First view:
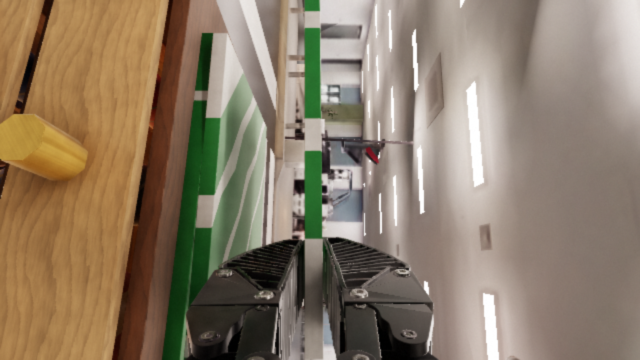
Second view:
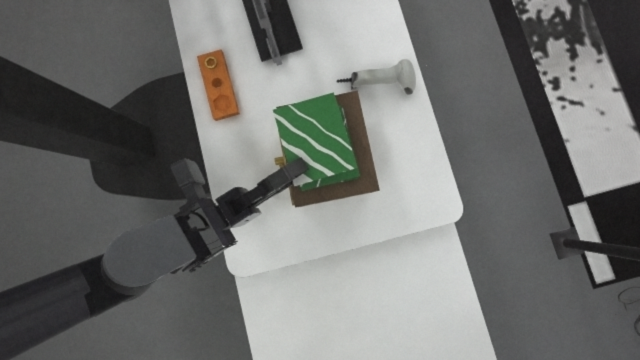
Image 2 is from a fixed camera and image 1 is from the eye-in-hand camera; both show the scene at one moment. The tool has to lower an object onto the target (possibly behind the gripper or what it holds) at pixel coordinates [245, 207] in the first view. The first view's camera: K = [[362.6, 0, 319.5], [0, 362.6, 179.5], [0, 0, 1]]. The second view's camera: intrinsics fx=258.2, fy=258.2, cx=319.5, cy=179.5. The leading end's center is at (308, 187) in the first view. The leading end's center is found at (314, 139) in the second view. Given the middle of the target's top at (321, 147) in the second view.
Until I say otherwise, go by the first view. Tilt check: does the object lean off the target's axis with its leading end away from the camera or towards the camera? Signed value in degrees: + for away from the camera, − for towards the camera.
-1
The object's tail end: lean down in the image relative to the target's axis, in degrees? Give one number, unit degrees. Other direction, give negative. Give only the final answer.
-1
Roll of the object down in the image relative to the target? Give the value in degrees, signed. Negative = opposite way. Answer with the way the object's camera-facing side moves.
+2
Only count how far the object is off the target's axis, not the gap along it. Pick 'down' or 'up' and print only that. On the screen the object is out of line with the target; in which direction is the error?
up
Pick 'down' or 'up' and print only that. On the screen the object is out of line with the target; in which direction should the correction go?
down
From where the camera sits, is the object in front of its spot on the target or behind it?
in front
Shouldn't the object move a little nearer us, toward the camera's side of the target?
No
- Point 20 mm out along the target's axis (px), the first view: (278, 208)
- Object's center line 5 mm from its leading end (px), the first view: (317, 187)
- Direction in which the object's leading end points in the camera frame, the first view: [-1.00, 0.01, 0.00]
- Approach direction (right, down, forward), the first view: [-1.00, -0.01, 0.02]
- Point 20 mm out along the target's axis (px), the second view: (321, 145)
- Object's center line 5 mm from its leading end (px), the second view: (314, 138)
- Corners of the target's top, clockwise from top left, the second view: (283, 119), (341, 105), (360, 176), (301, 191)
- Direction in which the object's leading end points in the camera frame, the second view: [0.01, 0.12, 0.99]
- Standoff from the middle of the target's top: 0.0378 m
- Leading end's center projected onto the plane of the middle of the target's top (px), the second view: (315, 143)
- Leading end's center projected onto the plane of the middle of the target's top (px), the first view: (242, 186)
